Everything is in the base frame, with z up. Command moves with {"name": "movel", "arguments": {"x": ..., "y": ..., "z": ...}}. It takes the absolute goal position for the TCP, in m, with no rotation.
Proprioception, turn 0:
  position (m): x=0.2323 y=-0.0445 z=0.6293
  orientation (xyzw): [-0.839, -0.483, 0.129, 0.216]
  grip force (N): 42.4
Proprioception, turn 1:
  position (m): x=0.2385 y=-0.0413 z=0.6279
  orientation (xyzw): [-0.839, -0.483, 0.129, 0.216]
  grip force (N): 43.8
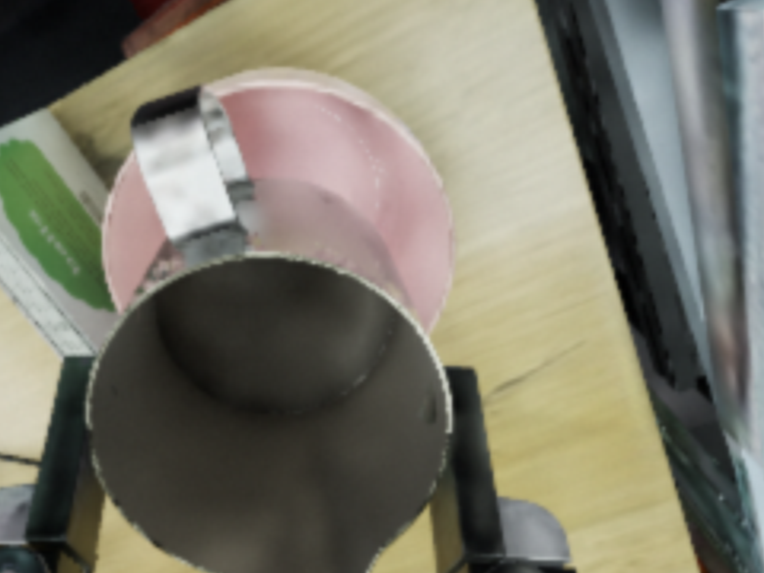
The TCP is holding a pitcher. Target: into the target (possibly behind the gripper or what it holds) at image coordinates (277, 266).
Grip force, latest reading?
43.8 N
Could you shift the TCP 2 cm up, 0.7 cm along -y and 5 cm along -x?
{"name": "movel", "arguments": {"x": 0.1885, "y": -0.0483, "z": 0.6479}}
